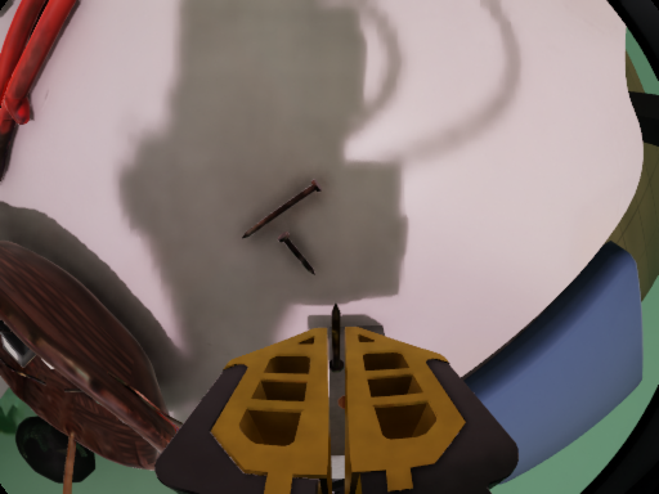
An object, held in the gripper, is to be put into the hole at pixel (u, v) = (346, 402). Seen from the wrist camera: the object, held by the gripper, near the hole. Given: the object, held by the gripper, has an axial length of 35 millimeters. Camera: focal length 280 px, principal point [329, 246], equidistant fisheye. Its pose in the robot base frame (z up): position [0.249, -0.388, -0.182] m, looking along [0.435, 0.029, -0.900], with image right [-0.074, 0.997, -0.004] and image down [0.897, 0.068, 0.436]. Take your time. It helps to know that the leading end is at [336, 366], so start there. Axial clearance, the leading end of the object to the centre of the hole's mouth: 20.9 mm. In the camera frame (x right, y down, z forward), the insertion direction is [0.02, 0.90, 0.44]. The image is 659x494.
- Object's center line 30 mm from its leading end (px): [335, 314]
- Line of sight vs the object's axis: 33 deg
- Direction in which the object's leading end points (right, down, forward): [0.02, 0.84, 0.54]
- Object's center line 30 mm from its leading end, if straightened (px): [335, 306]
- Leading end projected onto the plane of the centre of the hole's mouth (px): [336, 395]
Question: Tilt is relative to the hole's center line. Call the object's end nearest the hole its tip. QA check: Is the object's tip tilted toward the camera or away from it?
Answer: The tip is tilted 7° away from the camera.
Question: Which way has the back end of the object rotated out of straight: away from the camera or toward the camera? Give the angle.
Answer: Toward the camera, 7°
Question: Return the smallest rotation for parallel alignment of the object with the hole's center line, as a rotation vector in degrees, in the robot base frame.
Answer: [1, -7, 0]
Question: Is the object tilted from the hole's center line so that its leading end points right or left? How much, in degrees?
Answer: 0 deg
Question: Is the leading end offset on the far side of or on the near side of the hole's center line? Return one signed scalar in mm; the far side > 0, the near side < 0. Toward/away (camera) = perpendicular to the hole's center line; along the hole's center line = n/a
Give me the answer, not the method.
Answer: 3.4
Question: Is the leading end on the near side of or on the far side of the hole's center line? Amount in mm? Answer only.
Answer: Far side, 3.4 mm
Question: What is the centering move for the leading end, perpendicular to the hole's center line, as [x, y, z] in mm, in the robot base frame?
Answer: [-0.4, 4.1, 3.6]
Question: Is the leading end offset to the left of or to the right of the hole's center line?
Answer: Left
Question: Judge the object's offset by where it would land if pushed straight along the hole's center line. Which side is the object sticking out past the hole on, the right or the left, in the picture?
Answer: left
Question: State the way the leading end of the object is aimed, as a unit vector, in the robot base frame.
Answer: [0.99, 0.09, -0.12]
